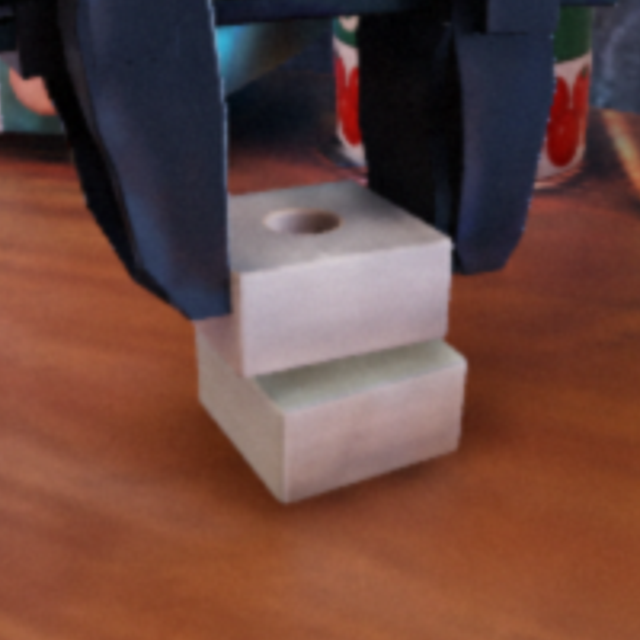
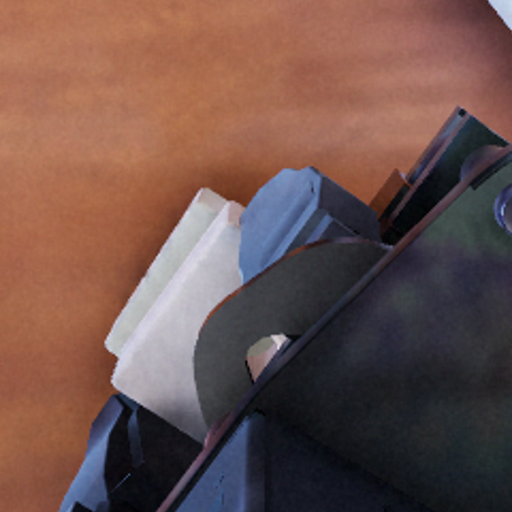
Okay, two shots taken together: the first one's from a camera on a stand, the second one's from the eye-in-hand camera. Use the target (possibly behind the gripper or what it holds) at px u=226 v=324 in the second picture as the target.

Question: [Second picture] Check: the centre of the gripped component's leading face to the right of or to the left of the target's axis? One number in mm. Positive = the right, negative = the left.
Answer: 3.8
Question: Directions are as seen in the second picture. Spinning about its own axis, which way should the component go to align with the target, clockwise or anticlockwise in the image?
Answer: It should go anticlockwise.
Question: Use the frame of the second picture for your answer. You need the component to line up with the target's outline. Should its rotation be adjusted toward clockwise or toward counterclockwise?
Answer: It should be adjusted toward counterclockwise.
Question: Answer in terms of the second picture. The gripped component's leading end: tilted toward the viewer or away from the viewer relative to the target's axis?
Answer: Toward
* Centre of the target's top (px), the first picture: (326, 335)
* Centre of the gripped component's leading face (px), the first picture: (302, 316)
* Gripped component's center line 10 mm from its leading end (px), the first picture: (302, 251)
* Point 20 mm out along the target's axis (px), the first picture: (326, 205)
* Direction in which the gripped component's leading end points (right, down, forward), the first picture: [0.07, 0.88, 0.47]
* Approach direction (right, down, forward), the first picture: [0.09, 0.85, 0.52]
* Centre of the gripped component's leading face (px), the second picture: (249, 327)
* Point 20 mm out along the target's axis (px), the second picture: (219, 362)
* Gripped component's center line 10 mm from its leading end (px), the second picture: (249, 349)
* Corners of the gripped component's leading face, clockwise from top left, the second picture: (230, 196), (382, 302), (269, 448), (119, 350)
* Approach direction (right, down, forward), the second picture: [-0.11, -0.12, 0.99]
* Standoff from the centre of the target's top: 2.2 mm
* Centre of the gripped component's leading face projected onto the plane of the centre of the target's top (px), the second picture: (250, 324)
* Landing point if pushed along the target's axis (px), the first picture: (302, 329)
